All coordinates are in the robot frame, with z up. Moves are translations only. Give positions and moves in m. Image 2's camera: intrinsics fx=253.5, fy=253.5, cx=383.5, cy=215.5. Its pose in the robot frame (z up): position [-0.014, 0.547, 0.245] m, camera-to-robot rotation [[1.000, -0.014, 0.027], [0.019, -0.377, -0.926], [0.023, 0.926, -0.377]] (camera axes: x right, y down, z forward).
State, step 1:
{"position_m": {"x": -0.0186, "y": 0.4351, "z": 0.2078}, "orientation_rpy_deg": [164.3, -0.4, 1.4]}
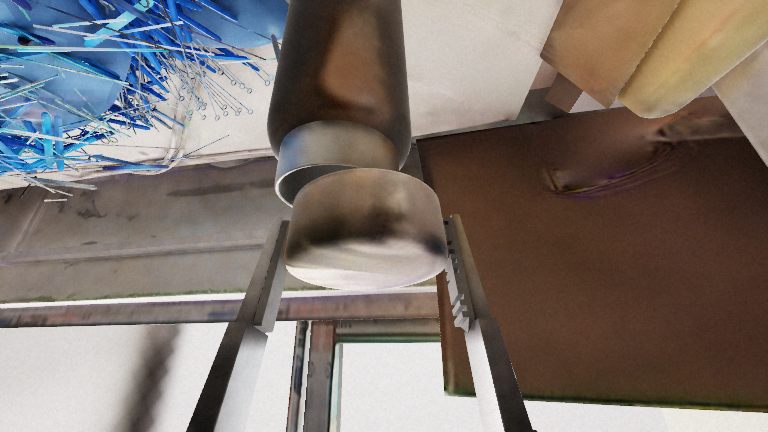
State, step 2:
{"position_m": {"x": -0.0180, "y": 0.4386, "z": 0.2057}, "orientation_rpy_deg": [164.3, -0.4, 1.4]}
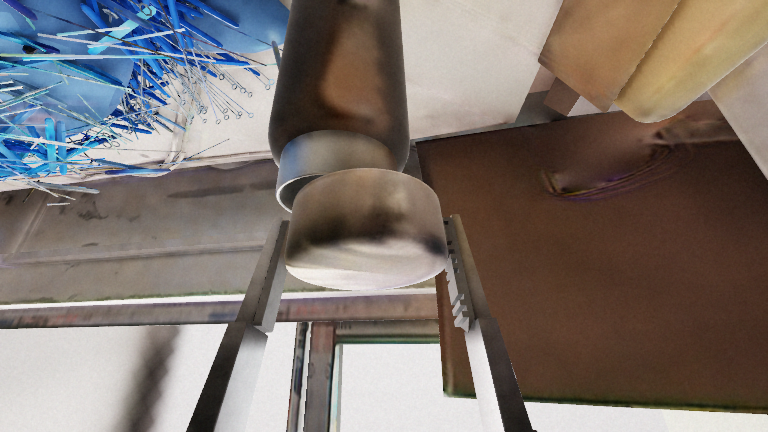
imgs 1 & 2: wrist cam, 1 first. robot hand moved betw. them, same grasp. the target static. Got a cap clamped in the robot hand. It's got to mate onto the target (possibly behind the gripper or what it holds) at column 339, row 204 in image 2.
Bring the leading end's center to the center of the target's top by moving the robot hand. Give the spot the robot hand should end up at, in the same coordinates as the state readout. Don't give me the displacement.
{"x": -0.0322, "y": 0.4363, "z": 0.1984}
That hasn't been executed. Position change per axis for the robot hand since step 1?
{"x": 0.0006, "y": 0.0035, "z": -0.0021}
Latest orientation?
[164.3, -0.4, 1.4]
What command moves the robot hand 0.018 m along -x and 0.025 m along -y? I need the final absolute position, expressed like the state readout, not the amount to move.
{"x": -0.0360, "y": 0.4136, "z": 0.2057}
